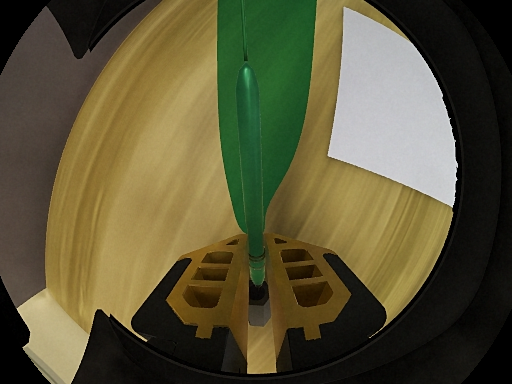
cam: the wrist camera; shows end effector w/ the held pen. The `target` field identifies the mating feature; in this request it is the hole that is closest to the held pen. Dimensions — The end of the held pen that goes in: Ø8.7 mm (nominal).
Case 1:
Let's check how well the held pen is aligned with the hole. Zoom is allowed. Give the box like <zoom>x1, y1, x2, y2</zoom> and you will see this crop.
<zoom>210, 230, 310, 330</zoom>
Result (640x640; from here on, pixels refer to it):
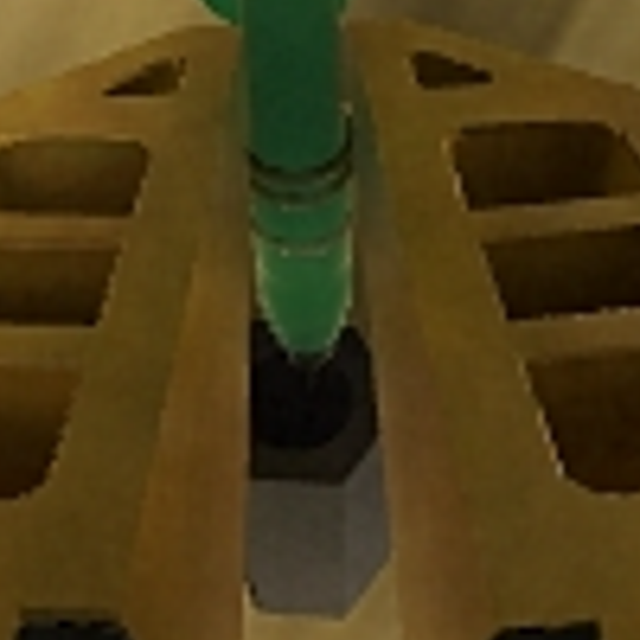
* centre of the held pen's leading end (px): (310, 365)
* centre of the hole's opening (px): (295, 399)
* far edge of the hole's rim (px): (291, 349)
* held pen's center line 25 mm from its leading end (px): (302, 239)
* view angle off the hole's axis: 27°
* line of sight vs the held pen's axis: 28°
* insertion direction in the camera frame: [0.04, 0.83, 0.56]
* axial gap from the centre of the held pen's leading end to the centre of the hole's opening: 0.13 cm
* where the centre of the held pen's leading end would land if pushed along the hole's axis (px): (310, 371)
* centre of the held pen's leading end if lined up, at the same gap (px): (294, 394)
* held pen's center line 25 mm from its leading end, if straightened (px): (302, 237)
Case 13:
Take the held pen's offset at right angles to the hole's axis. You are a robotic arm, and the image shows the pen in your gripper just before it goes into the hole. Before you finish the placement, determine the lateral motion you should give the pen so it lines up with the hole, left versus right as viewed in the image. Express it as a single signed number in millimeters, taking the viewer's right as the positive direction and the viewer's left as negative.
-1.8 mm
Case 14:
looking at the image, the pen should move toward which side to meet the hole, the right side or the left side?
the left side
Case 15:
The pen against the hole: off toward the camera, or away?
away
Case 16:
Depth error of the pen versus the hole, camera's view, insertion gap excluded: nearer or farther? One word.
farther
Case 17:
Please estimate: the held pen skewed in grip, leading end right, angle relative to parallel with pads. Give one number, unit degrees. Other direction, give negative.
0
